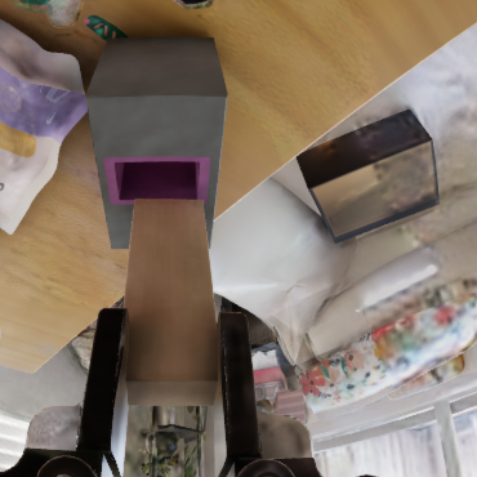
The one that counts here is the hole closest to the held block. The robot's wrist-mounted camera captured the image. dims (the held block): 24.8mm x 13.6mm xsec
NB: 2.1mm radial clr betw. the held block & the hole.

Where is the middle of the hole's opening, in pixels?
(157, 181)

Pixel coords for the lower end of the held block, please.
(168, 213)

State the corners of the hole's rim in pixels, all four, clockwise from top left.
(114, 162), (200, 161), (197, 200), (119, 200)

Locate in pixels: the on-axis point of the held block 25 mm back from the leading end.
(168, 258)

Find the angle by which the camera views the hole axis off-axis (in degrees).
40

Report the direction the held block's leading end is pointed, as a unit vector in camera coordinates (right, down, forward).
[-0.01, -0.76, 0.65]

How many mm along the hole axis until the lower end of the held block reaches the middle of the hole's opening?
2.5 mm

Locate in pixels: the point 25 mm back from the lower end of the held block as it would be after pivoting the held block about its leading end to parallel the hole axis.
(167, 266)

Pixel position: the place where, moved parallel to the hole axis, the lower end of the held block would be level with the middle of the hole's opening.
(168, 208)

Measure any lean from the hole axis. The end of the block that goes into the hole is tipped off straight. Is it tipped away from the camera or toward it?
away

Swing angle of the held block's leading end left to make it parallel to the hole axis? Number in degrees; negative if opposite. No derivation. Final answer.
0

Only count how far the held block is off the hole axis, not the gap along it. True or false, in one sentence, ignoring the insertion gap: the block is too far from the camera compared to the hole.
True, it is too far from the camera.

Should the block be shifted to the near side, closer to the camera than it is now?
Yes

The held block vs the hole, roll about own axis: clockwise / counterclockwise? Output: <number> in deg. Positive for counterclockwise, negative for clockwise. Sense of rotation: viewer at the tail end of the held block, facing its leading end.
-2

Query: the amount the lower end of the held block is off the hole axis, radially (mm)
14.2
